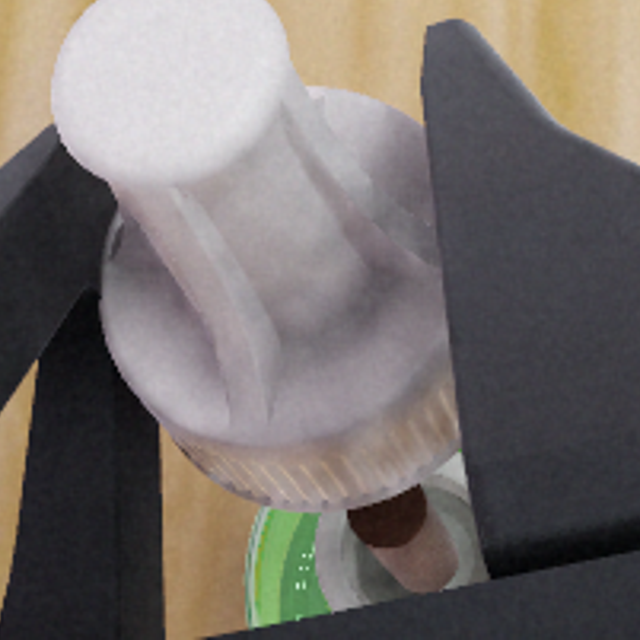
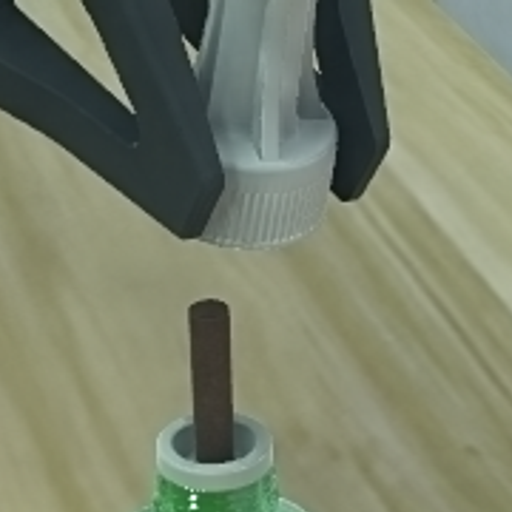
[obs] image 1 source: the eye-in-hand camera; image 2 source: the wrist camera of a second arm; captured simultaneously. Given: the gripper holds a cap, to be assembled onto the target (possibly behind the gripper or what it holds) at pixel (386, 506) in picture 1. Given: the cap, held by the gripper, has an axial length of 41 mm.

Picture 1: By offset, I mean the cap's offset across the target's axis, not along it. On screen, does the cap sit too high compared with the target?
Yes
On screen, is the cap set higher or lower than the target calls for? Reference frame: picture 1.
higher
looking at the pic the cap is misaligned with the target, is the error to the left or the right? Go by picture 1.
to the left
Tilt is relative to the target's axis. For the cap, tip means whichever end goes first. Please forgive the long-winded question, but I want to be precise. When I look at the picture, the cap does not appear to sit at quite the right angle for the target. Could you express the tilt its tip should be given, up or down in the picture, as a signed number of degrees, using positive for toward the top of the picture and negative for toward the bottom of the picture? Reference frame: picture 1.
+9°
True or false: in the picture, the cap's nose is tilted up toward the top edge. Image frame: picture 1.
False
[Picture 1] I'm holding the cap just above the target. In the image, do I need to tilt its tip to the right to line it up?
No
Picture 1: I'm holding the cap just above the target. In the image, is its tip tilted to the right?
Yes
